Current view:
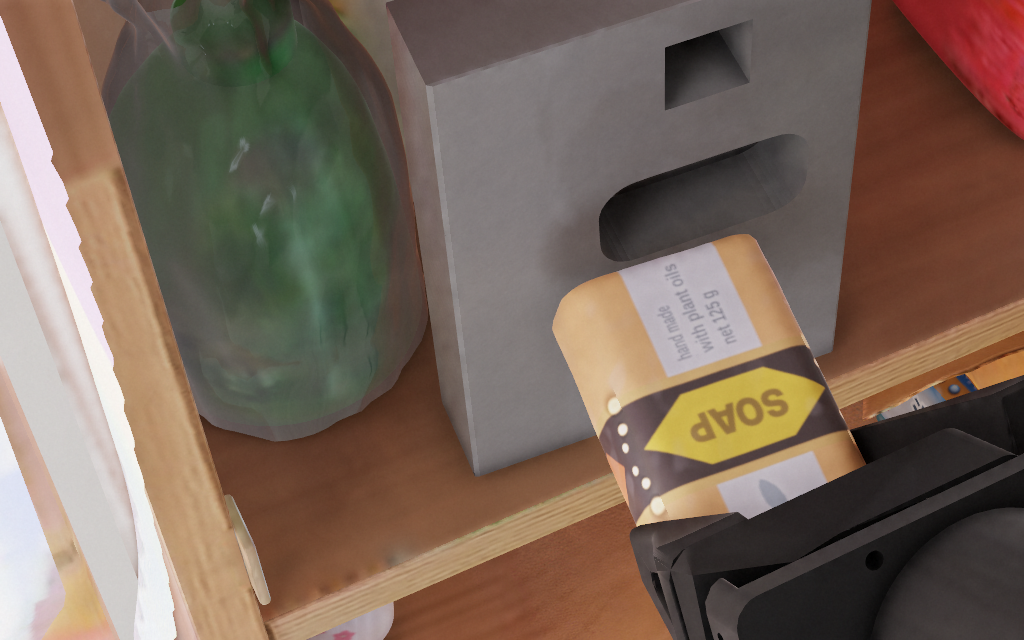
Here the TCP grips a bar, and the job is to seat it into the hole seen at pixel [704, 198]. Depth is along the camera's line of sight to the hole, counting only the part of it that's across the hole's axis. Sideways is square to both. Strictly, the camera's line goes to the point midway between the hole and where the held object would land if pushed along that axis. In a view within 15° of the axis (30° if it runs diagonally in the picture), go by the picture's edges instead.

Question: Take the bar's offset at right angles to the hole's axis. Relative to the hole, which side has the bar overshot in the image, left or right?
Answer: Left
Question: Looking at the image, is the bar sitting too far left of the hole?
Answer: Yes
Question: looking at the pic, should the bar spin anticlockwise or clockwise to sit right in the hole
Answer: anticlockwise
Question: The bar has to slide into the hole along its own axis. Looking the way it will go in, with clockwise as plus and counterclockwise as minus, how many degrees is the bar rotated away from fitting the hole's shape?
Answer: +5.6°
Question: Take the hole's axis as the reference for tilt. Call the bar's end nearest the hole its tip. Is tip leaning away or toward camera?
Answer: toward
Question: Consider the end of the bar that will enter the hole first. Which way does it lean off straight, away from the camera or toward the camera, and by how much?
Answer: Toward the camera, 14.9°
